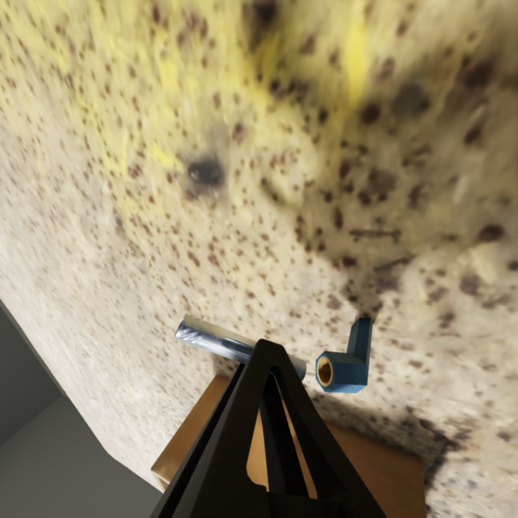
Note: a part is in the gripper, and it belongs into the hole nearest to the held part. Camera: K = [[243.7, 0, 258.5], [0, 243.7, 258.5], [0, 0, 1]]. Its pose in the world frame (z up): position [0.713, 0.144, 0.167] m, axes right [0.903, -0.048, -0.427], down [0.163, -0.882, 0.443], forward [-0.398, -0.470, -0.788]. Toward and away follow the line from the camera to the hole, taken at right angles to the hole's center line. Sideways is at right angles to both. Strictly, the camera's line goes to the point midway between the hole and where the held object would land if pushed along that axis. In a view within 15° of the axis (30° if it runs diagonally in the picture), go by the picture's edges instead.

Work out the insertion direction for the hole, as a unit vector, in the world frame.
[0.76, -0.35, -0.55]
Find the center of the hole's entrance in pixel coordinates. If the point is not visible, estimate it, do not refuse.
(324, 371)
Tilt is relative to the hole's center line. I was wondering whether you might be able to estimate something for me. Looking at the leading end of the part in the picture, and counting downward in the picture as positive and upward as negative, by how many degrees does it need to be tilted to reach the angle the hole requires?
-14.4°
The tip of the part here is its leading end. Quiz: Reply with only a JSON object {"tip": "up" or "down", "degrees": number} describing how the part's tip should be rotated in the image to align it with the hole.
{"tip": "up", "degrees": 14.4}
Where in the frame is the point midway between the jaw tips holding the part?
(263, 350)
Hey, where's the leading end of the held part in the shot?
(299, 371)
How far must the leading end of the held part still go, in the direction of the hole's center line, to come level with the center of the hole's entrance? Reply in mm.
20.0 mm
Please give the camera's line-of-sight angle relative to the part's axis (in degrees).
59.6°
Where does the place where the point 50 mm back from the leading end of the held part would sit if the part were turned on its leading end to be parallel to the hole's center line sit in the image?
(209, 365)
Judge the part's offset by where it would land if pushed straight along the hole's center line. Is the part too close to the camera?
Yes.
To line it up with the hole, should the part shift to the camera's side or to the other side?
the other side
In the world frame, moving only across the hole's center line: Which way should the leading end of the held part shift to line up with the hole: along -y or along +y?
-y
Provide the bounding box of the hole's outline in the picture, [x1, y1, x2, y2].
[318, 359, 331, 383]
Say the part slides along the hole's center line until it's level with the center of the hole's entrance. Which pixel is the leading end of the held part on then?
(330, 373)
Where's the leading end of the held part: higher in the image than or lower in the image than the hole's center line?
Lower
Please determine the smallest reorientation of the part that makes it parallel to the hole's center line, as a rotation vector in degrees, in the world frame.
[9, 9, 7]
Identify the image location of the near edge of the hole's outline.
(330, 371)
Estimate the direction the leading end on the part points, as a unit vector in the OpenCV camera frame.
[0.88, 0.42, 0.22]
